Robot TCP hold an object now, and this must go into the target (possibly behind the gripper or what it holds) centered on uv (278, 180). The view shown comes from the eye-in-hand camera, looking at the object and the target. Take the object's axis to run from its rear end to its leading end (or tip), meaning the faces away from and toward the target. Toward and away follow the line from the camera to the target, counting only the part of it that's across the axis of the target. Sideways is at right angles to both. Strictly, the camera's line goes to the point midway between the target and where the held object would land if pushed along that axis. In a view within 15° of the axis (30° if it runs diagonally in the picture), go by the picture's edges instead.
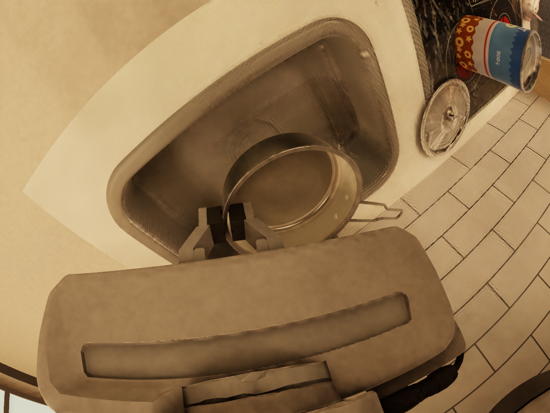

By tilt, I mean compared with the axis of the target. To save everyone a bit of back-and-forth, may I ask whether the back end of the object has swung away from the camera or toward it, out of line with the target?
Away
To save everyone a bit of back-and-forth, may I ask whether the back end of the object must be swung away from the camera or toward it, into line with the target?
Toward
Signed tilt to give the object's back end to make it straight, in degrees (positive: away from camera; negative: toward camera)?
-2°
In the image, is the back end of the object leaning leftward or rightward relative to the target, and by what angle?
Leftward, 5°
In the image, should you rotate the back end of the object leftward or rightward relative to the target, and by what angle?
Rightward, 5°
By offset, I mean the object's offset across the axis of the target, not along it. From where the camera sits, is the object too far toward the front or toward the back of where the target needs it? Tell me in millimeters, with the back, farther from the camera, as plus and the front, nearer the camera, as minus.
-10 mm
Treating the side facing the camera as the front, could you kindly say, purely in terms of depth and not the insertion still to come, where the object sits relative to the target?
In front of it
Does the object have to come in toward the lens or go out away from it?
out
